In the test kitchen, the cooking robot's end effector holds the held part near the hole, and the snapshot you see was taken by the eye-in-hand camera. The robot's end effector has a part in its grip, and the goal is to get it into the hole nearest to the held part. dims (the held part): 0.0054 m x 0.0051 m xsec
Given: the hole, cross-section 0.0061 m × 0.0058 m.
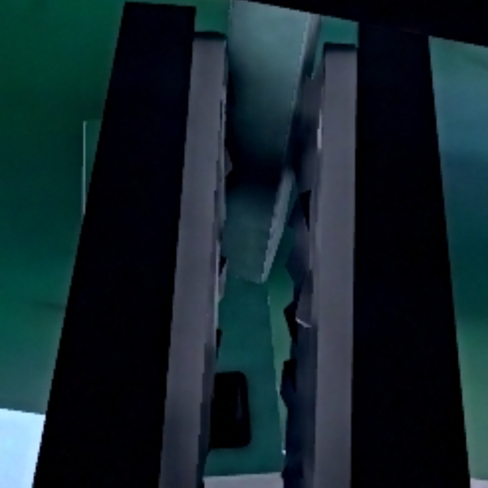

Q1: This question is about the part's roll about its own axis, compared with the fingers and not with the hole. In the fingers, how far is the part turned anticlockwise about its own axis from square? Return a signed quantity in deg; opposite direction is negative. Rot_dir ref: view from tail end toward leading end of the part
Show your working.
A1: Across its leading end, its midline runs from (212, 238) to (274, 257)
Square in the fingers, that would run from (210, 245) to (275, 249)
So it's rolled about 16° clockwise
Answer: -16
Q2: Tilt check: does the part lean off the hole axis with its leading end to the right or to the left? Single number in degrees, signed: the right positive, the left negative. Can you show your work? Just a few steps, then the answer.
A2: Leading end at (243, 247)
20 mm back along its center line: (264, 100)
If it were straight, that would be at (259, 82)
The difference has a component of 6.9 px to the right
At about 14.79 px/mm, that's 6.9 / 14.79 = 0.5 mm
Its tail end leans asin(0.5 / 20) = 1° that way, so its leading end points to the left
Answer: -1
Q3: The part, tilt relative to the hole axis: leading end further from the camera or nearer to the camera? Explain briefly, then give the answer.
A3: Leading end at (243, 247)
20 mm back along its center line: (264, 100)
If it were straight, that would be at (259, 82)
The difference has a component of 16.4 px nearer to the camera
At about 11.39 px/mm, that's 16.4 / 11.39 = 1.4 mm
Its tail end leans asin(1.4 / 20) = 4° that way, so its leading end points further from the camera
Answer: further
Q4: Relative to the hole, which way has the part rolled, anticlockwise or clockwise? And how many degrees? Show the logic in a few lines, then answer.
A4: Across its leading end, its midline runs from (212, 238) to (274, 257)
Matched to the hole, that would run from (210, 249) to (275, 246)
So it's rolled about 21° clockwise
Answer: clockwise, 21°
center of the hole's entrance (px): (210, 410)
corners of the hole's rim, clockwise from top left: (177, 381), (239, 378), (243, 439), (179, 443)
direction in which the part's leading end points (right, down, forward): [-0.12, 0.64, 0.76]
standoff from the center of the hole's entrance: 27.7 mm
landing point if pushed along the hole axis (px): (226, 417)
